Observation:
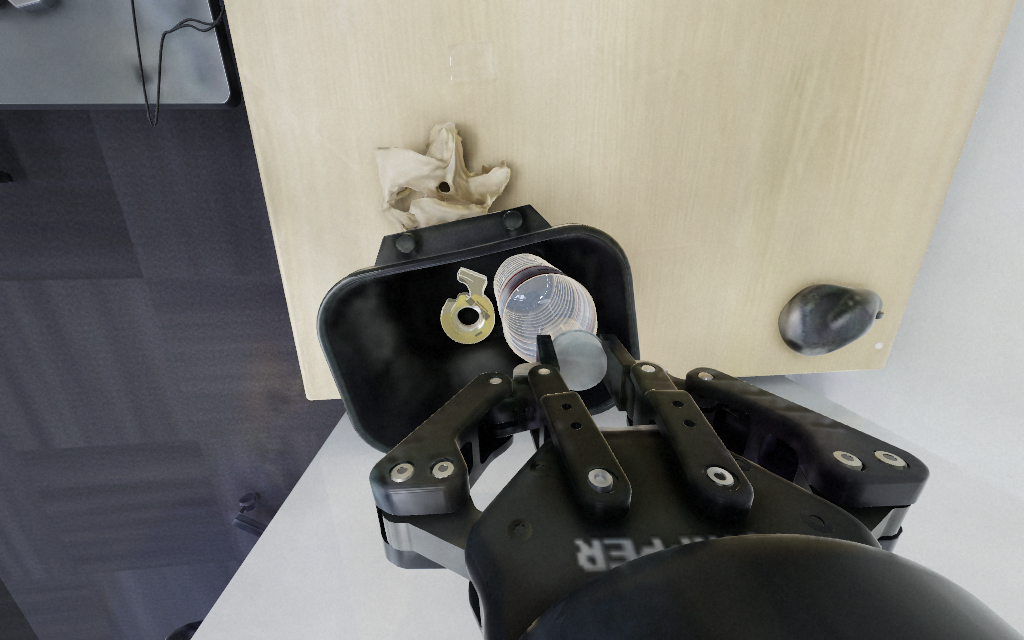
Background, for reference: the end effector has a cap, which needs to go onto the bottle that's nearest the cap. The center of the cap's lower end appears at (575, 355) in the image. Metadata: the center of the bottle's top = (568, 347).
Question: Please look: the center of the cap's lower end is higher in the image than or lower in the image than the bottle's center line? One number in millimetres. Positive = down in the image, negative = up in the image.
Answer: -0.5

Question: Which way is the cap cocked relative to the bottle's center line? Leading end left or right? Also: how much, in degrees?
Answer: right, 6 degrees

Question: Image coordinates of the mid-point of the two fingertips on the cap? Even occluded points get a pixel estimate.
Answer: (573, 351)

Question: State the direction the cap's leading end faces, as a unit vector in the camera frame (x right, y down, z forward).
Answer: [0.00, -0.36, 0.93]

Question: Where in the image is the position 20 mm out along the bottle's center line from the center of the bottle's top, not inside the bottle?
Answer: (579, 363)

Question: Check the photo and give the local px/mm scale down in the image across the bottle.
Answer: 1.7

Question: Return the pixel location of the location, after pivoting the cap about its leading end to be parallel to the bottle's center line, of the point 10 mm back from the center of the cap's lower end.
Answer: (581, 363)

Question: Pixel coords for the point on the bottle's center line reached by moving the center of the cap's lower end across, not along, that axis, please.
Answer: (574, 356)

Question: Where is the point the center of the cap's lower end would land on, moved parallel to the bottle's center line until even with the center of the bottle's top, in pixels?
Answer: (569, 346)

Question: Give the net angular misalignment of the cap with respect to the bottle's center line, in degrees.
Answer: 7 degrees
